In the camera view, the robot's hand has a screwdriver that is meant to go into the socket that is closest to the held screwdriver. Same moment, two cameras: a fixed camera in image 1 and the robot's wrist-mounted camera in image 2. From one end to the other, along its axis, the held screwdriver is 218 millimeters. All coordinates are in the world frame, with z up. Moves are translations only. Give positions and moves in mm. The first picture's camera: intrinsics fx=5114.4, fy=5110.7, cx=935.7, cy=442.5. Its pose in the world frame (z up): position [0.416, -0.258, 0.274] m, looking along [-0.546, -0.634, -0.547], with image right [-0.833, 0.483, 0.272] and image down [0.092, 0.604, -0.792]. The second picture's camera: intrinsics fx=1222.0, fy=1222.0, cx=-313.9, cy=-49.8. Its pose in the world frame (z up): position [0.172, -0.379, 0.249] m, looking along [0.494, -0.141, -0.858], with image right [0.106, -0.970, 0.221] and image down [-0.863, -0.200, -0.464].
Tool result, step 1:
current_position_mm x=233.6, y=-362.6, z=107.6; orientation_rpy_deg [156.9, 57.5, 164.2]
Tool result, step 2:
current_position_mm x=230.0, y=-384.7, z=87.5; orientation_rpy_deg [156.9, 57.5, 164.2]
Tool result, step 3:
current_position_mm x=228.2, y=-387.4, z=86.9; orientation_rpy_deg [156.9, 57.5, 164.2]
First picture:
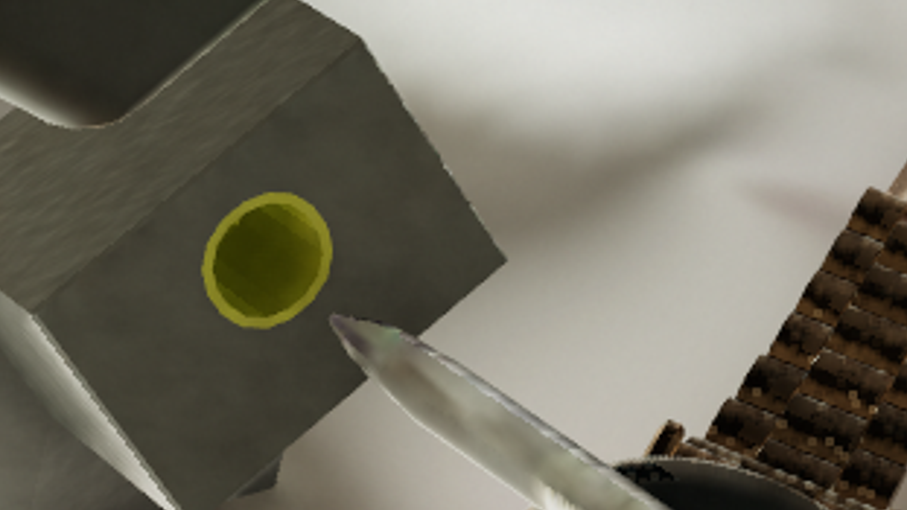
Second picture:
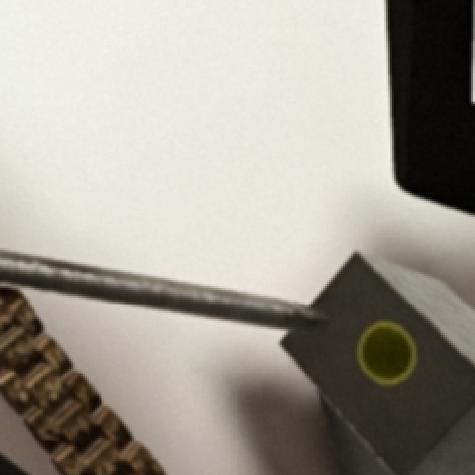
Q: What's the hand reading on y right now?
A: -387.4 mm
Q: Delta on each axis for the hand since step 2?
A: x=-1.8, y=-2.7, z=-0.6
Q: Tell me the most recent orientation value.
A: [156.9, 57.5, 164.2]
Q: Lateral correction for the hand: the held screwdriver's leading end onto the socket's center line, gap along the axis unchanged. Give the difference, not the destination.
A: x=-2.2, y=0.2, z=-0.6
